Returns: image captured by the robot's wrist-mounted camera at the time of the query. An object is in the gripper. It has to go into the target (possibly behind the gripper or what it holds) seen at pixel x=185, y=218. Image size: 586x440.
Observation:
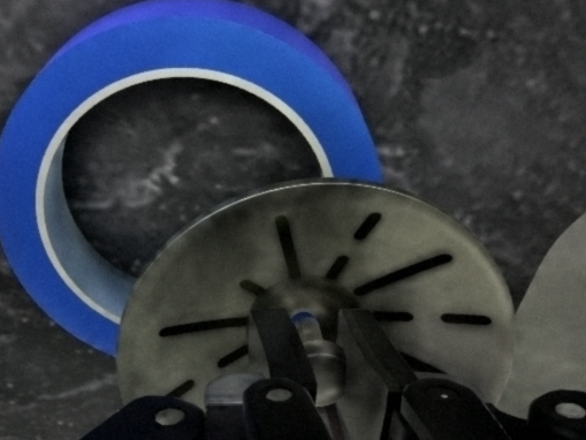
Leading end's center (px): (302, 321)
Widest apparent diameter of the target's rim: 286 px
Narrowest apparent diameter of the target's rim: 256 px
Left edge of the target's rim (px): (44, 220)
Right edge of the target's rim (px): (330, 215)
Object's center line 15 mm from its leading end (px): (311, 358)
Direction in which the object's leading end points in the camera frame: [0.00, -0.49, 0.87]
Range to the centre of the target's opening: 20.7 cm
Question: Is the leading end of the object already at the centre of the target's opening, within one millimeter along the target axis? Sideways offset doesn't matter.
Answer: No
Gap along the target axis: 34.2 mm
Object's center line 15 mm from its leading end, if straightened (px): (307, 360)
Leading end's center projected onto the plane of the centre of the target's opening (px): (292, 250)
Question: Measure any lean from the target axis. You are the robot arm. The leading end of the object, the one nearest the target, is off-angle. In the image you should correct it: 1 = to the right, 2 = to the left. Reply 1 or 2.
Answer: 1
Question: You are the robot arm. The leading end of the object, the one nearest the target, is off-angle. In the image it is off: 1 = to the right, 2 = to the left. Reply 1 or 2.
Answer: 2
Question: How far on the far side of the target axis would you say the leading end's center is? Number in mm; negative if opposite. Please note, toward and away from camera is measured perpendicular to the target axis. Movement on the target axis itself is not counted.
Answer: 10.6
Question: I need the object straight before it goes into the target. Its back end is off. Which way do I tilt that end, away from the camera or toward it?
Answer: Away from the camera.
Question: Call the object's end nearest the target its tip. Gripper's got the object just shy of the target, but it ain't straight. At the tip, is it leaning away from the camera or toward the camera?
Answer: Away
